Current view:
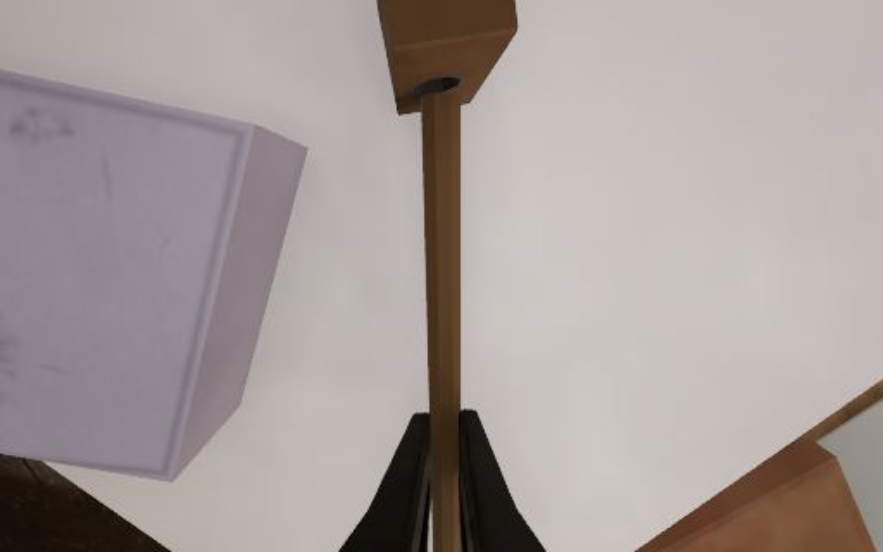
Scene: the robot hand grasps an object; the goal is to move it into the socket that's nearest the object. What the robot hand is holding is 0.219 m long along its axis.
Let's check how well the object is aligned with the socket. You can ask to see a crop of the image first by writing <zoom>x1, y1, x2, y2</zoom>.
<zoom>340, 40, 520, 220</zoom>
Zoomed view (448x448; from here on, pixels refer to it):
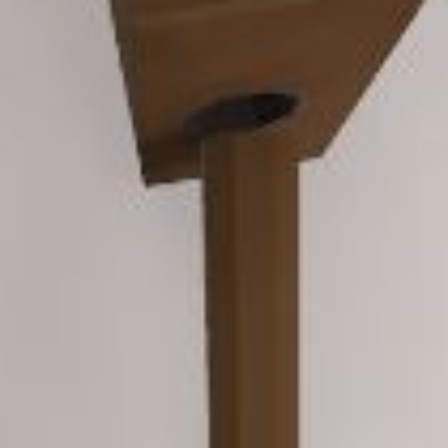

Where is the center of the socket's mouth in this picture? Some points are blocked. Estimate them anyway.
(241, 115)

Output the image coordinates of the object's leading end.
(249, 144)

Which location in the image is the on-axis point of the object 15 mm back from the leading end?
(251, 320)

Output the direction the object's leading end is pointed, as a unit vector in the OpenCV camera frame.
[-0.01, -0.97, -0.24]

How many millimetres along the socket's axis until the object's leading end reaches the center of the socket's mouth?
2 mm

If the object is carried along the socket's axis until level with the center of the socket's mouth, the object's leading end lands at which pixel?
(245, 120)

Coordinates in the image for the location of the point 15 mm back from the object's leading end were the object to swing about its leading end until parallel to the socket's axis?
(277, 318)

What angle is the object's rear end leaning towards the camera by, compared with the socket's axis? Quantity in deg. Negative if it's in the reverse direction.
0

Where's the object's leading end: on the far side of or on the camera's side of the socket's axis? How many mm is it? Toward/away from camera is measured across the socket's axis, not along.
Far side, 2 mm

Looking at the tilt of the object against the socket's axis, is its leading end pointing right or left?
Right

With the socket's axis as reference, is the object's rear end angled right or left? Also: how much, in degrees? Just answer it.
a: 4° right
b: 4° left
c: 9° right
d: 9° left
d
